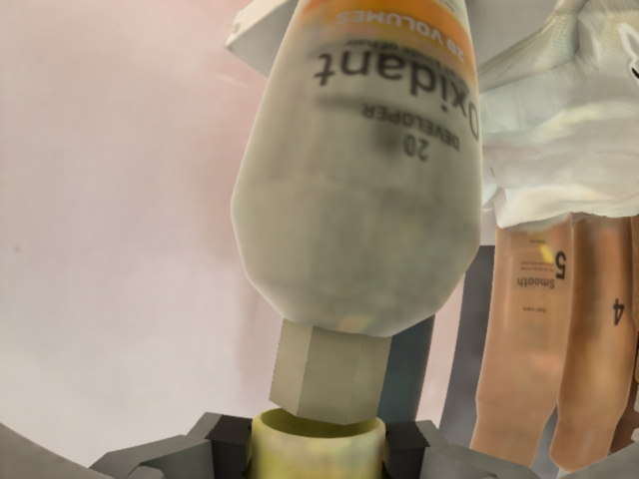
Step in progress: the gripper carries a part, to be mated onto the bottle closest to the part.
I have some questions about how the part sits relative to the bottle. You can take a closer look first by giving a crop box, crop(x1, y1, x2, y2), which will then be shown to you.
crop(220, 289, 410, 479)
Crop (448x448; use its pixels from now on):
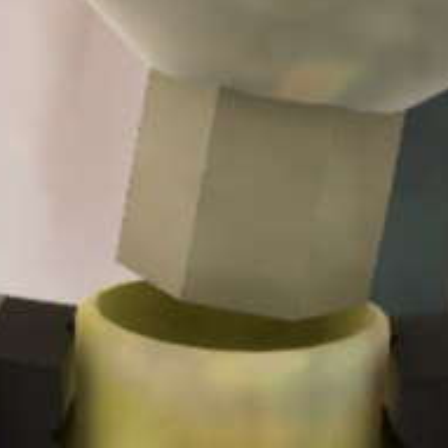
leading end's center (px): [233, 307]
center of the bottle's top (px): [243, 272]
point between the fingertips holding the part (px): [229, 359]
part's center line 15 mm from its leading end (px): [227, 428]
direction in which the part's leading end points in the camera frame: [0.05, -0.96, 0.28]
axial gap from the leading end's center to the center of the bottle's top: 3.8 mm
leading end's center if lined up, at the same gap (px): [237, 303]
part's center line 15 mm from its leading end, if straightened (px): [210, 422]
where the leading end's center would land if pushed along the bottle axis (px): [239, 276]
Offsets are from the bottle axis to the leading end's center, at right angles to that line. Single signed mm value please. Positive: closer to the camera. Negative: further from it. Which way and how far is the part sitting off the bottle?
1.6
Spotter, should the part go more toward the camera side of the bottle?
No
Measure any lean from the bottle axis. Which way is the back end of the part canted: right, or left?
It's canted right.
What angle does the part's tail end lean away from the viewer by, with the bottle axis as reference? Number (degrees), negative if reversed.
-3
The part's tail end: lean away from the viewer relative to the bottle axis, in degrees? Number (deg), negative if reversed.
-3
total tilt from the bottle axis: 8°
